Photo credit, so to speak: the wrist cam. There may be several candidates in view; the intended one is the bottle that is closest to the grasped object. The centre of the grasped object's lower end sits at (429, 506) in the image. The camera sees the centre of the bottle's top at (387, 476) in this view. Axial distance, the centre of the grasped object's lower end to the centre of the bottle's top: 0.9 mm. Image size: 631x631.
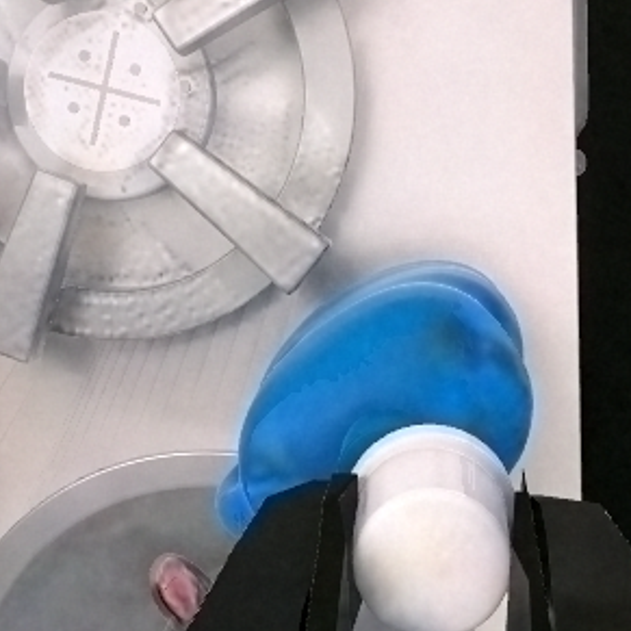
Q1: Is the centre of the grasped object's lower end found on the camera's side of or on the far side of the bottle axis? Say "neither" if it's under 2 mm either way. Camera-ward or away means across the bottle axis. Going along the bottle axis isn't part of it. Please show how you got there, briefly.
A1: Leading end at (429, 506), bottle at (387, 476)
Gap along the axis ≈ 0.9 mm
Pushed straight on, it lands at (429, 504)
Its miss has a component of 29.7 px away from the camera
Scale that way ≈ 6.41 px/mm
Offset = 29.7 / 6.41 = 4.6 mm
=> Far side

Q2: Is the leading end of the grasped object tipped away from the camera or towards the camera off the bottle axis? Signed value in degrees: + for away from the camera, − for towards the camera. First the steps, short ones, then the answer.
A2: If it were straight, the grasped object would be seen about 19° from end-on
It's seen about 19° from end-on
Its back end leans 19 - 19 = 0°
=> 0

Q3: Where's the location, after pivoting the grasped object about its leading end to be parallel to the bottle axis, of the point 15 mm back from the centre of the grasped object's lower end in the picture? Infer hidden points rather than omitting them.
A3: (433, 542)
